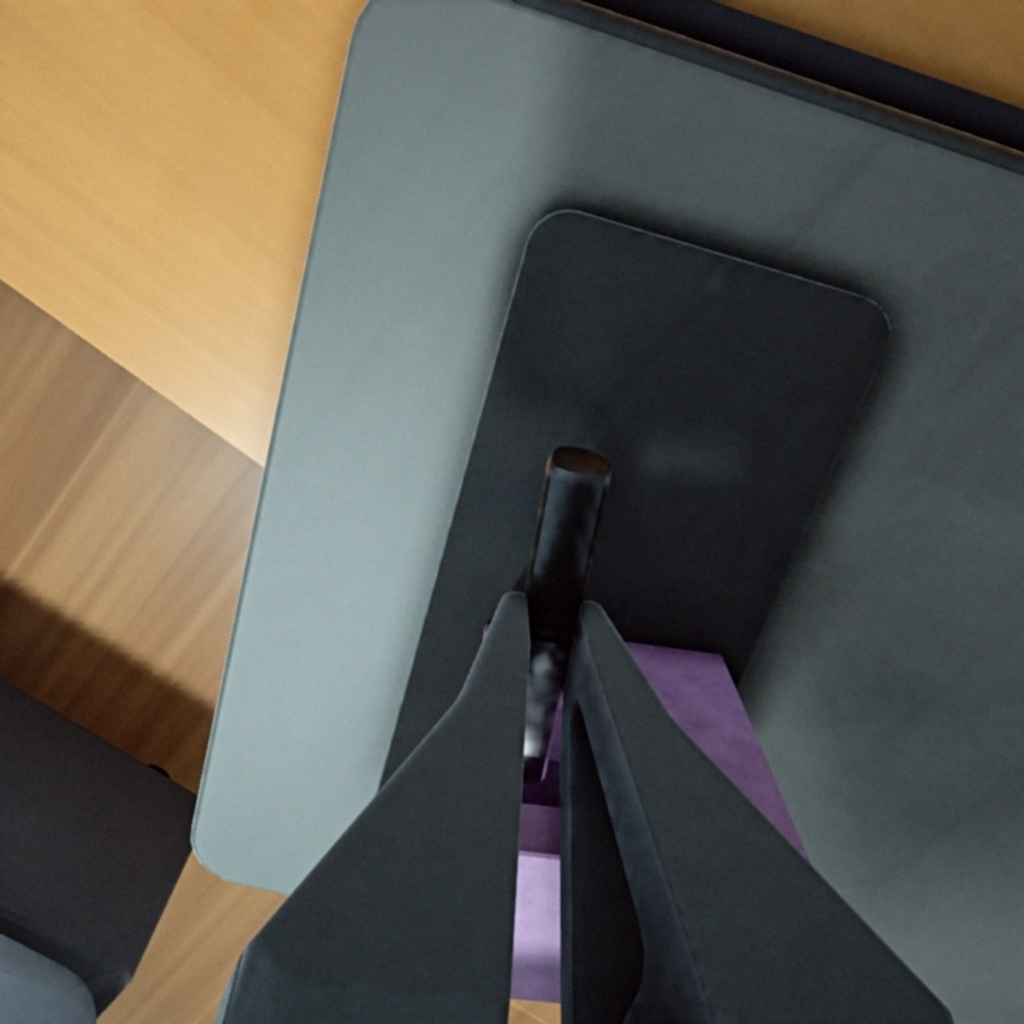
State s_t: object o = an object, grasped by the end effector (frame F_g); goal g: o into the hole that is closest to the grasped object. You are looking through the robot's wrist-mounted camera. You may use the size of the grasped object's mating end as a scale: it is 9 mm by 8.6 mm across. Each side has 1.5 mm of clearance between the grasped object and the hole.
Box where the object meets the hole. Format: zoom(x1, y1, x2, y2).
zoom(410, 570, 650, 810)
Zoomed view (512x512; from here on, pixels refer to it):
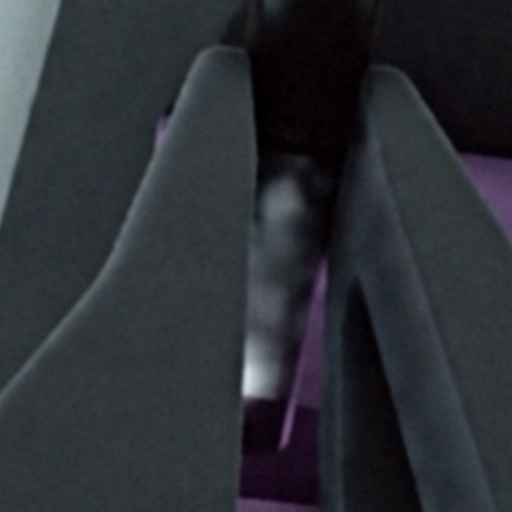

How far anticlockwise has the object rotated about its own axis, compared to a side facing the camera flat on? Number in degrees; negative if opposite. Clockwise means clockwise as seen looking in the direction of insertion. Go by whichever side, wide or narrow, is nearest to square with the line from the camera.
2

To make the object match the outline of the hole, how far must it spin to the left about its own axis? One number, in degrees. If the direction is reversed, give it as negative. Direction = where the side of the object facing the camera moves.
-6

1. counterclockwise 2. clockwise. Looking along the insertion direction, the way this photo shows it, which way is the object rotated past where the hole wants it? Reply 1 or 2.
2

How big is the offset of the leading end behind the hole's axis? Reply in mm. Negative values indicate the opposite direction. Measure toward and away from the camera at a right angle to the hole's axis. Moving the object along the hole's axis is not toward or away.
1.5

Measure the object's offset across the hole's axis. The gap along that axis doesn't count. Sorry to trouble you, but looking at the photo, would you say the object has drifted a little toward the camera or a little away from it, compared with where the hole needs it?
away

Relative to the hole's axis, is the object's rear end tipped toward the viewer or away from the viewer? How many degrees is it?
toward, 9°

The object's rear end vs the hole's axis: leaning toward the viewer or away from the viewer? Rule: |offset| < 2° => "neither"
toward

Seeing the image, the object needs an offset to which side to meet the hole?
The right

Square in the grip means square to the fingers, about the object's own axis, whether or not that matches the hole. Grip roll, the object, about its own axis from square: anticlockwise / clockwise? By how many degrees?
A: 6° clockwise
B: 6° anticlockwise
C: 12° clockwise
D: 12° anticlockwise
A

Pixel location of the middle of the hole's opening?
(275, 450)

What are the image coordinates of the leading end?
(236, 417)

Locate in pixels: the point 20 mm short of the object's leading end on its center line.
(272, 234)

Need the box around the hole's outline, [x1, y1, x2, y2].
[204, 398, 348, 506]

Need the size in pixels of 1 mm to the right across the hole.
12.4

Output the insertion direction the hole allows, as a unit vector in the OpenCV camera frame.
[-0.14, 0.92, 0.38]

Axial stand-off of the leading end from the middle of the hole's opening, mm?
1.2 mm

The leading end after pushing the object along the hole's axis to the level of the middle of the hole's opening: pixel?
(234, 429)

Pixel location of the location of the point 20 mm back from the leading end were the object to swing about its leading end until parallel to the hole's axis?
(275, 210)
